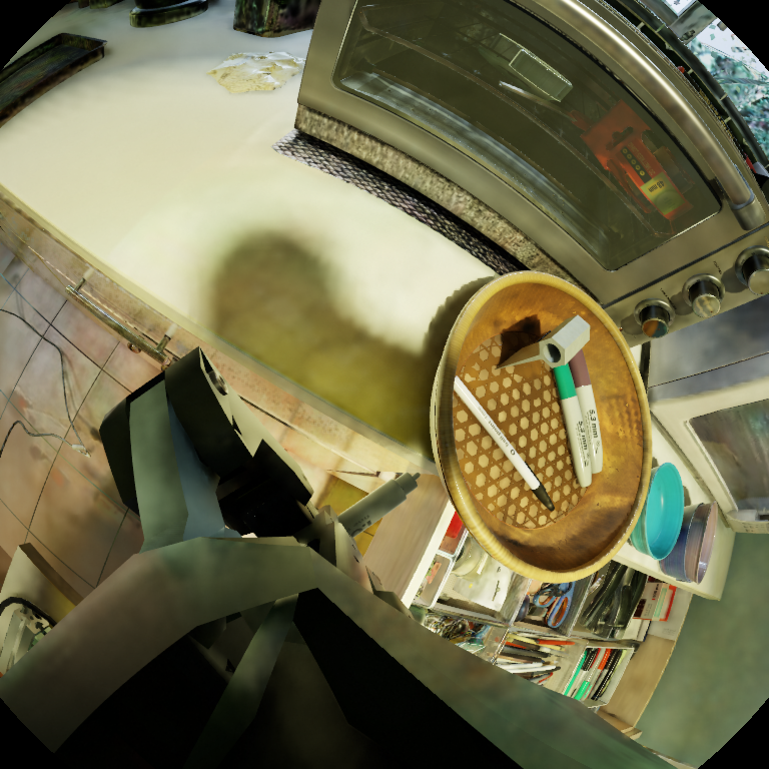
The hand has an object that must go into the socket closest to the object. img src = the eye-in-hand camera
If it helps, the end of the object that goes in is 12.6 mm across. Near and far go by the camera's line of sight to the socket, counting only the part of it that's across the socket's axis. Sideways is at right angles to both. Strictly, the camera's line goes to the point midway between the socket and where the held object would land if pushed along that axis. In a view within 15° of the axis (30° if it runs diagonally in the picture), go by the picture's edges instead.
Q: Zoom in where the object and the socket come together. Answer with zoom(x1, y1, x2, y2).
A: zoom(310, 310, 660, 660)
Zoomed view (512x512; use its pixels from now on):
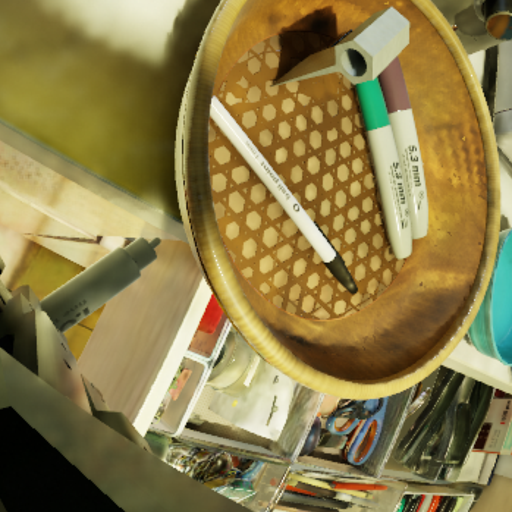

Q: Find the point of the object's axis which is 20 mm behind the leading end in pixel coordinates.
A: [111, 273]

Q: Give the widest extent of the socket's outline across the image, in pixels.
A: 31

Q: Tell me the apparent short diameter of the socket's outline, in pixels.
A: 22

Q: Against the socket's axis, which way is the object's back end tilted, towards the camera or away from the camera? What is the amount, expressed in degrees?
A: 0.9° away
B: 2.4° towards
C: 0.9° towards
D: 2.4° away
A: B

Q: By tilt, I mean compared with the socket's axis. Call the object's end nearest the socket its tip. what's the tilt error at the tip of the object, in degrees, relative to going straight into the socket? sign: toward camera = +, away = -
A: -2.4°

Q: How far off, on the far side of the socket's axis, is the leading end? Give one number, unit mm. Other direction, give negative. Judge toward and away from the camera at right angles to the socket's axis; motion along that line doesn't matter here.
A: -6.1

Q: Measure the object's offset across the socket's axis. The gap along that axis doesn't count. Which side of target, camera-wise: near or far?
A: Near.

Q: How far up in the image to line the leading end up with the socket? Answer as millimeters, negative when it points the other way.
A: 4.2

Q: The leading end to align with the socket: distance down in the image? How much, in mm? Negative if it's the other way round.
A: -4.2

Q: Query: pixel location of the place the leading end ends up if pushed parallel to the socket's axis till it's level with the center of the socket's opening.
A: [366, 63]

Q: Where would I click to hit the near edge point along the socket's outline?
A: [362, 54]

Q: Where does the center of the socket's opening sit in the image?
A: [353, 62]

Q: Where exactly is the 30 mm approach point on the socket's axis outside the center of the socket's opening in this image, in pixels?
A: [319, 92]

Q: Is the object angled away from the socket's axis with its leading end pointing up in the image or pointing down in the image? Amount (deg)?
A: 1.5° down

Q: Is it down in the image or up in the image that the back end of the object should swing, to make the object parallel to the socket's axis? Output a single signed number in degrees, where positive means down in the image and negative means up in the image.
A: 1.5

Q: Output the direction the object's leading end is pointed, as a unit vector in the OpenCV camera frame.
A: [0.79, -0.45, 0.41]

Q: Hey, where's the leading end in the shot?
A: [160, 239]

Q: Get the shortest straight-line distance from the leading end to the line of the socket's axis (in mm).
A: 7.4
